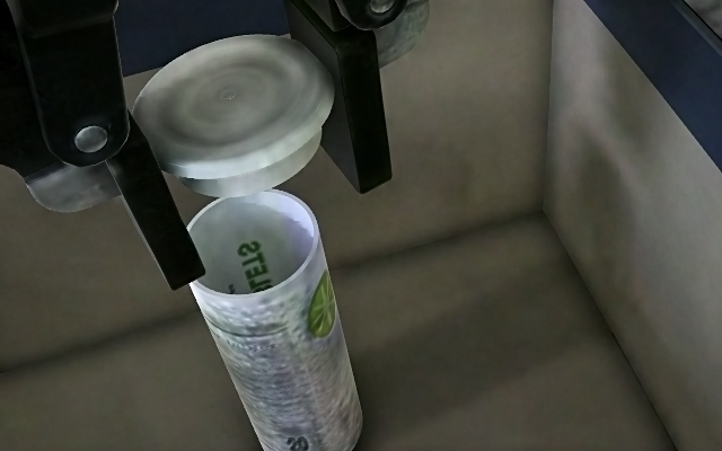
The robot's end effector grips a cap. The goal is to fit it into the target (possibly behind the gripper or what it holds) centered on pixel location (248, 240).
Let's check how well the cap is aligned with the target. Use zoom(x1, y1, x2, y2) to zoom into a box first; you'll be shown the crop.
zoom(110, 90, 470, 450)
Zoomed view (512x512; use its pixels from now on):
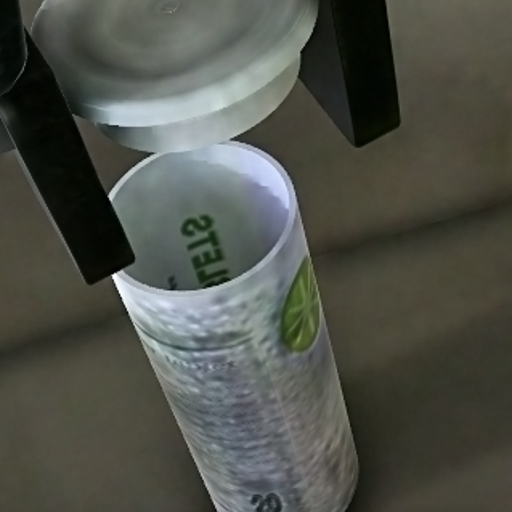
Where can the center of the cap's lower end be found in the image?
(192, 74)
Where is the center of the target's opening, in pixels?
(196, 214)
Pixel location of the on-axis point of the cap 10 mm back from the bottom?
(171, 11)
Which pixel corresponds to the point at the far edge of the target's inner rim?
(176, 149)
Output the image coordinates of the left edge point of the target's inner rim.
(104, 243)
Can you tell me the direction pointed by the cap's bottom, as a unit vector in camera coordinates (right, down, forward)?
[0.17, 0.68, 0.72]
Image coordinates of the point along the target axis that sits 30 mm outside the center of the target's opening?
(148, 70)
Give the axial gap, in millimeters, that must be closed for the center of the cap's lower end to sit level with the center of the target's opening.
34.5 mm
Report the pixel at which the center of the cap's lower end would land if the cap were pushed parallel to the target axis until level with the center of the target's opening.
(243, 242)
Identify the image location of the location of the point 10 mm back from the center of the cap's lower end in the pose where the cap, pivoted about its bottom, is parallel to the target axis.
(175, 14)
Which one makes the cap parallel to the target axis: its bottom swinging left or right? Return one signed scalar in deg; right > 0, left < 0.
-2
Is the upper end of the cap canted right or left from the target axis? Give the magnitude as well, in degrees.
Left, 2°
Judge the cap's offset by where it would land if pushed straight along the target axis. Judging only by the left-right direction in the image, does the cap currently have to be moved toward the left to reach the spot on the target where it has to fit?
Yes
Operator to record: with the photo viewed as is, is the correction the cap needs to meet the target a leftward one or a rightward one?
Leftward
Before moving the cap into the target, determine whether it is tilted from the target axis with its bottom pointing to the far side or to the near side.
Near side
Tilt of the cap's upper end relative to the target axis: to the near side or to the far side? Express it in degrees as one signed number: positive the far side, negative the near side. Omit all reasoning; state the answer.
+4
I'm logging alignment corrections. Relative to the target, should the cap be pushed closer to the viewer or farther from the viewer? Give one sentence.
It should be pushed farther from the viewer.
